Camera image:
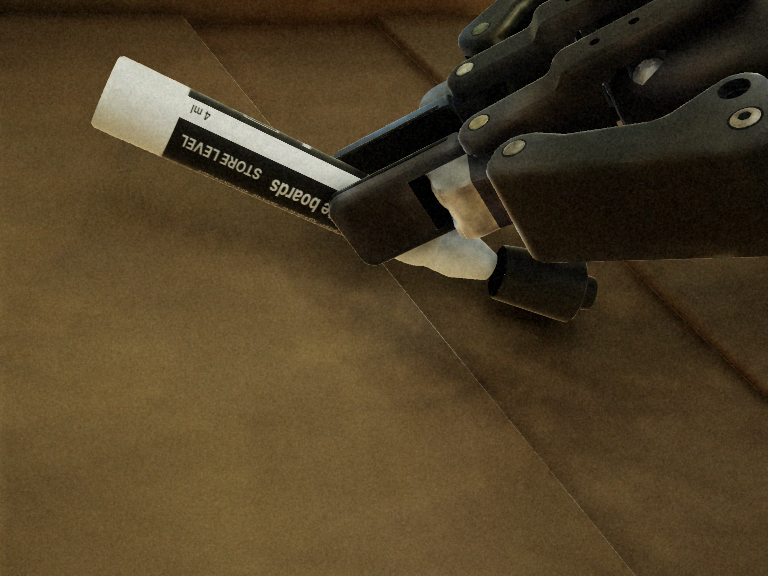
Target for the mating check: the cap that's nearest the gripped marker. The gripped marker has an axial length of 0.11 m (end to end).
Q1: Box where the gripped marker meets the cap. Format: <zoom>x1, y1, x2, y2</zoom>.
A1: <zoom>410, 200, 540, 330</zoom>
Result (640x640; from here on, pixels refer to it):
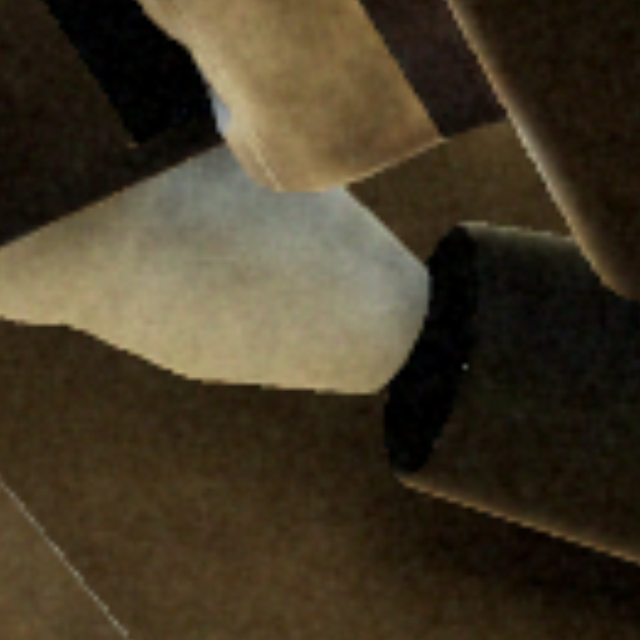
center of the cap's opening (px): (434, 353)
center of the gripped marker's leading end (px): (389, 328)
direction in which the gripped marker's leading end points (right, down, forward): [0.87, 0.38, 0.31]
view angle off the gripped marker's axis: 66 degrees
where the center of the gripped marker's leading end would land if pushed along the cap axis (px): (435, 339)
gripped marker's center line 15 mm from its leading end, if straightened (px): (136, 267)
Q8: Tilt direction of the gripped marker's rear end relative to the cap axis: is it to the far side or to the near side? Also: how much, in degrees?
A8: near side, 9 degrees
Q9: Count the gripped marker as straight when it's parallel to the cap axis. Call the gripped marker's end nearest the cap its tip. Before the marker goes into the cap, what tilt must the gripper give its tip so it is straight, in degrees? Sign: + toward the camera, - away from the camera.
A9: +9°
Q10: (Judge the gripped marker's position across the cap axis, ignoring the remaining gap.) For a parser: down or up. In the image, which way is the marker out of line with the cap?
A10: up
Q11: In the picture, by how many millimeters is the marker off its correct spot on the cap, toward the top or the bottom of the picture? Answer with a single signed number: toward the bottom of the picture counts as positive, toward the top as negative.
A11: -1 mm
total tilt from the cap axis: 14 degrees
